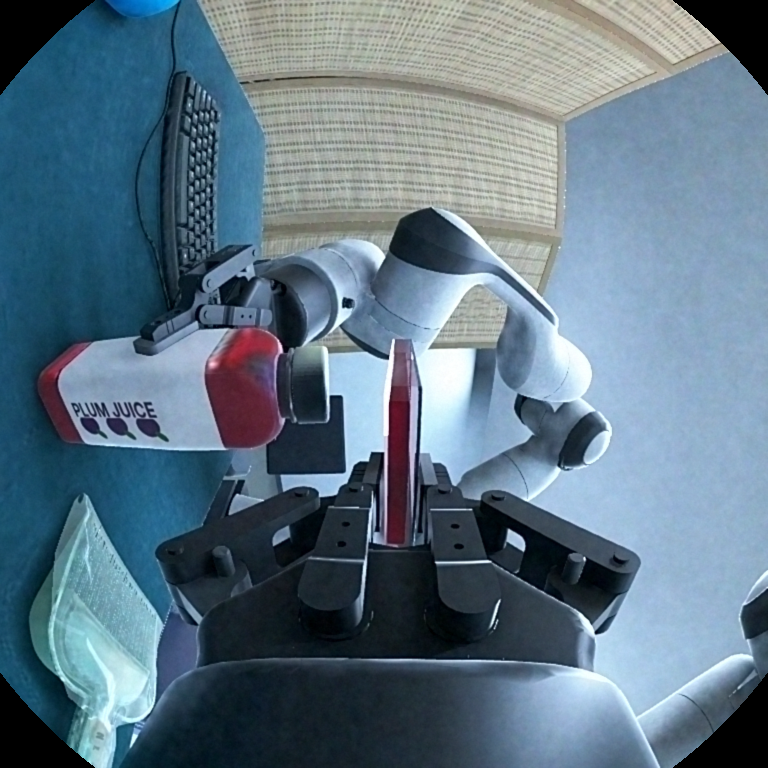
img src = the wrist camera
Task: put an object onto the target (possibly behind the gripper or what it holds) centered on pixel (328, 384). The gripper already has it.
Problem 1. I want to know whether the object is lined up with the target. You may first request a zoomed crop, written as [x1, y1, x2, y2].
[230, 240, 540, 550]
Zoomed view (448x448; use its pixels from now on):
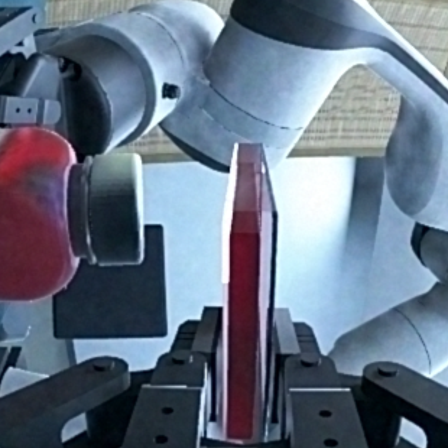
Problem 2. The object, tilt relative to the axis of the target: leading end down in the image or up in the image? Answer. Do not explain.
up
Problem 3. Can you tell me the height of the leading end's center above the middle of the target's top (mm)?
34.9 mm
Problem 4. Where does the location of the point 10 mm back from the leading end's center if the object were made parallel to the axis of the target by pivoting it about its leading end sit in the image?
(255, 270)
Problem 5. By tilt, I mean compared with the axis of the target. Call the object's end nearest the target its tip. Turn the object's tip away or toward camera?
toward
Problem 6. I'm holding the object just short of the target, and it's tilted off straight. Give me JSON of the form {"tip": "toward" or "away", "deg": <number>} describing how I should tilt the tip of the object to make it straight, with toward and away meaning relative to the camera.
{"tip": "toward", "deg": 11}
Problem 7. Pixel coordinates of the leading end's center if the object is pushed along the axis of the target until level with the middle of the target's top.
(143, 274)
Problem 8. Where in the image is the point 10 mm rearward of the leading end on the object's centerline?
(256, 272)
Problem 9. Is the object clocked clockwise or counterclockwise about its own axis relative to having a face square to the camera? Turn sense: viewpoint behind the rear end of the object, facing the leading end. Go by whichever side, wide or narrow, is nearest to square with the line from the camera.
counterclockwise
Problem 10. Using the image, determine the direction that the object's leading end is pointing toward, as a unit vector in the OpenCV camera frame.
[-1.00, -0.02, 0.05]
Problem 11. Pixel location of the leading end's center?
(231, 271)
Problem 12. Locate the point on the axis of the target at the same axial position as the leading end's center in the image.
(230, 206)
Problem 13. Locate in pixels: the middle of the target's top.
(141, 208)
